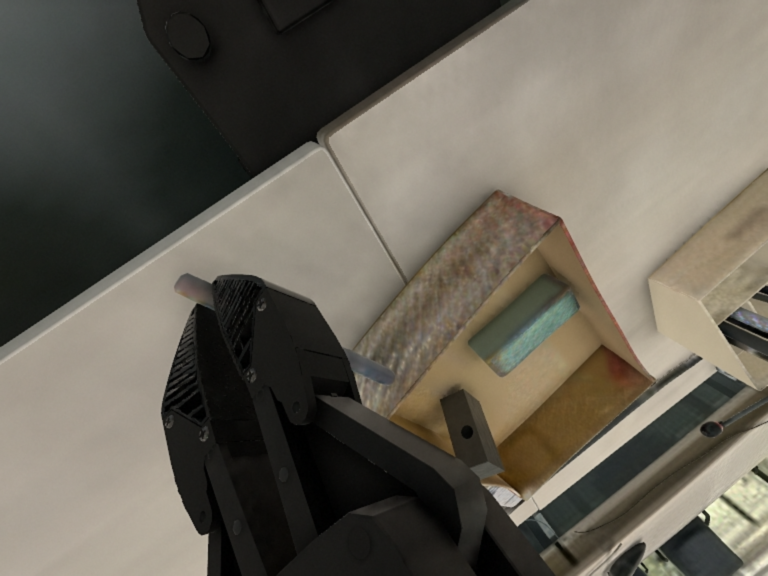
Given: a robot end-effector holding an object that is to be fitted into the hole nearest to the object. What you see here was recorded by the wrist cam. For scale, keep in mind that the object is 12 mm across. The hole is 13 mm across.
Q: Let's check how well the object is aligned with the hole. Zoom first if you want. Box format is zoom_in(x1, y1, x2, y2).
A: zoom_in(330, 300, 510, 480)
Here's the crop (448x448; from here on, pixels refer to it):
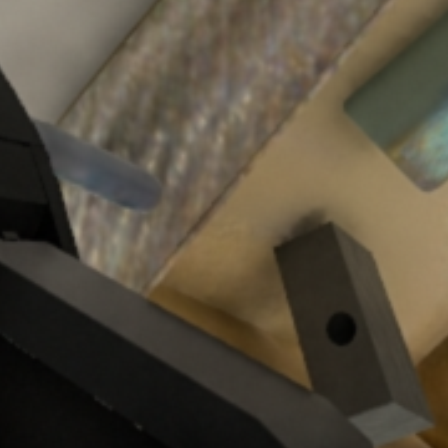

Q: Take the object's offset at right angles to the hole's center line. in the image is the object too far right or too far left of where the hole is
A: too far right

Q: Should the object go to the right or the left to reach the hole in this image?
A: The left

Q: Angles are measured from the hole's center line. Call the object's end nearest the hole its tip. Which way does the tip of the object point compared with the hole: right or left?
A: Right

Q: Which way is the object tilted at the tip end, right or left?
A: Right

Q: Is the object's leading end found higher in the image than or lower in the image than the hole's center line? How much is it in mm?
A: lower, 2 mm

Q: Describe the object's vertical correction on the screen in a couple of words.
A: Move it up

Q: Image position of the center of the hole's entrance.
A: [341, 328]

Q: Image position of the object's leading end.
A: [150, 195]

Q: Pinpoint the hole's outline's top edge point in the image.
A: [338, 311]

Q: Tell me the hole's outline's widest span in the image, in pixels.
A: 34 px

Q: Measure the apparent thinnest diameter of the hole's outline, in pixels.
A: 30 px

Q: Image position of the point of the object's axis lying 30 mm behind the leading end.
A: [75, 161]

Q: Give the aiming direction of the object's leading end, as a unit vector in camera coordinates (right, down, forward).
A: [0.68, 0.46, 0.57]

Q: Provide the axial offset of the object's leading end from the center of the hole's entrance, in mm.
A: 142 mm

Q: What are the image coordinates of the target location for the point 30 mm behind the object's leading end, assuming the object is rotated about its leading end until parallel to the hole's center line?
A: [85, 153]

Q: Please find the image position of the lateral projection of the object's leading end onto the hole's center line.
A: [130, 196]

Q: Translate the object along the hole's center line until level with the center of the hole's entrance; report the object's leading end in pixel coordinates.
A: [358, 329]
